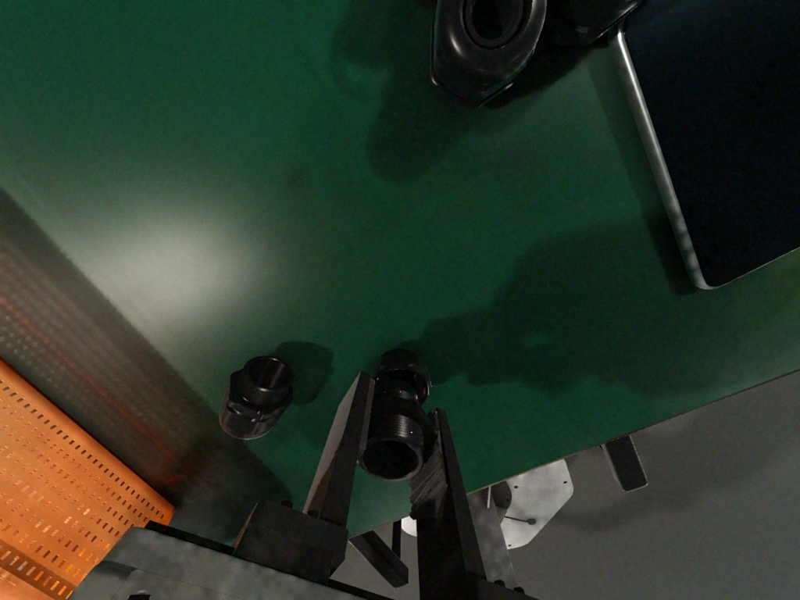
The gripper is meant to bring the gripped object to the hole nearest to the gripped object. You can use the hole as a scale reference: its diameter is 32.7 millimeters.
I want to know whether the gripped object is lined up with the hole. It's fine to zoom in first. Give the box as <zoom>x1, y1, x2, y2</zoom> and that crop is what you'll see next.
<zoom>310, 330, 480, 500</zoom>
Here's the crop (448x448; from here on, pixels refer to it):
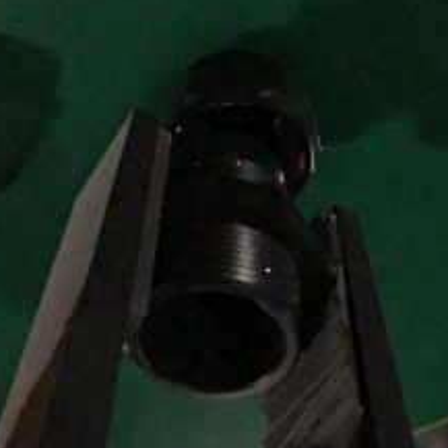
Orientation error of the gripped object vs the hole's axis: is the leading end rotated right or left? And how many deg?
0 deg
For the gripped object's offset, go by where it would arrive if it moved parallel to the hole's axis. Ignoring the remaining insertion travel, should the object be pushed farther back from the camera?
Yes.
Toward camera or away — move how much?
3 mm away from the camera.
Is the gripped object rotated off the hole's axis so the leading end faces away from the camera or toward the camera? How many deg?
Toward, 4 deg
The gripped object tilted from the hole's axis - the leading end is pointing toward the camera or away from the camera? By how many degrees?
Toward, 4 deg
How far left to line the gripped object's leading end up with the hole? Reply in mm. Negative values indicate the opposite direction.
-3
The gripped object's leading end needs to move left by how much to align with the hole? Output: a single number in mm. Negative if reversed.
-3
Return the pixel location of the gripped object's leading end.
(224, 164)
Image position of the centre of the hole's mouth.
(236, 161)
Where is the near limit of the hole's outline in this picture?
(239, 105)
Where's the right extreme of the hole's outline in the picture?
(303, 165)
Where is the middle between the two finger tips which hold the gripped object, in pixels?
(218, 211)
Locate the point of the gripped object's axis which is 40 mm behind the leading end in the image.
(213, 316)
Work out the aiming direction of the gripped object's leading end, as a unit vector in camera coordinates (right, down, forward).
[0.03, -0.41, 0.91]
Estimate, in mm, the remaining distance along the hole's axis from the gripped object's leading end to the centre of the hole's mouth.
5 mm
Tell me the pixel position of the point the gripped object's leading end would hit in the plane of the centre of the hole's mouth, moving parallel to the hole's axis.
(225, 150)
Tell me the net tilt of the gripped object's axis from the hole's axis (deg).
4 deg
